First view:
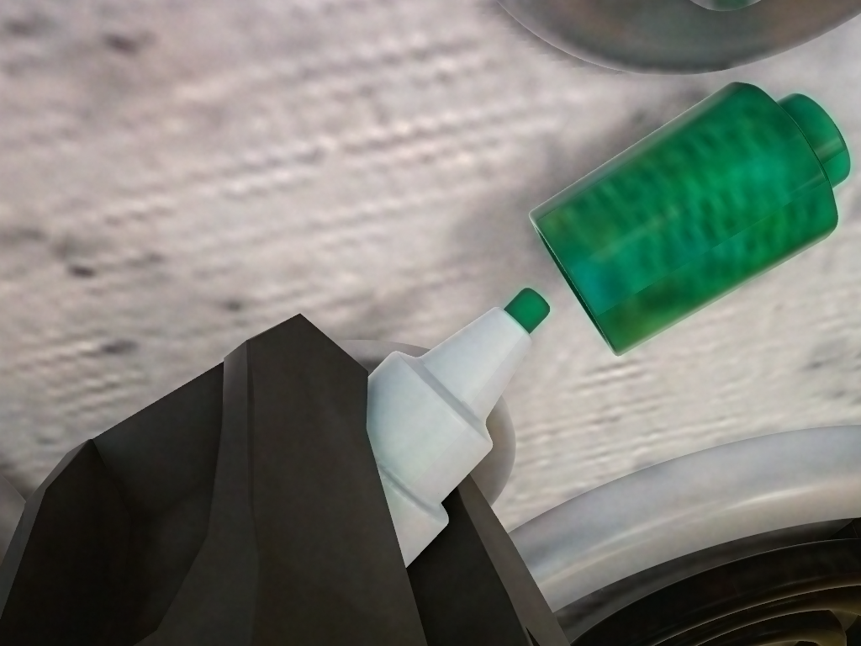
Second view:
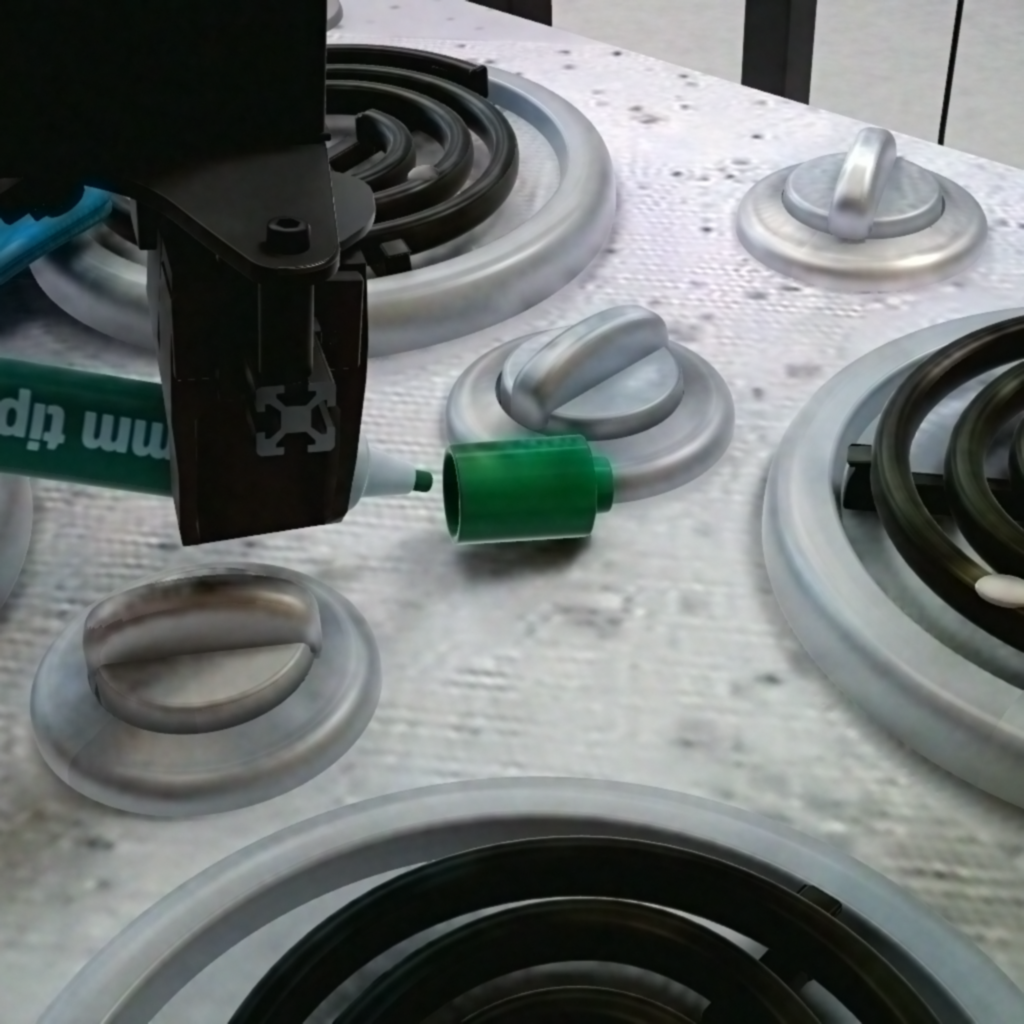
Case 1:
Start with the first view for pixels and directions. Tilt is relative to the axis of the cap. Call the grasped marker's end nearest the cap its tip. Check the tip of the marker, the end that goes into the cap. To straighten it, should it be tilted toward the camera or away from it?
Toward the camera
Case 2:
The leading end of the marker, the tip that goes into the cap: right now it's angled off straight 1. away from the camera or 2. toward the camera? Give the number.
1
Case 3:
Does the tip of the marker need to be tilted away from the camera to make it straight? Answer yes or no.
no
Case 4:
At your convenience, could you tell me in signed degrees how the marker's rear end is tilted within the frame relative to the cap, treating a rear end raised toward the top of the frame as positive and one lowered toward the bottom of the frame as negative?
-15°
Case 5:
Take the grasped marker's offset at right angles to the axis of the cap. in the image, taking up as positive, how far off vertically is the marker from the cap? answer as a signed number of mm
+1 mm
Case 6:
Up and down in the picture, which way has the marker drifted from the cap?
Up
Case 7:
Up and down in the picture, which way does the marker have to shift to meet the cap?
Down
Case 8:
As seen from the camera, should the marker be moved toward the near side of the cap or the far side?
far
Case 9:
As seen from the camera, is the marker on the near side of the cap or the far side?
near
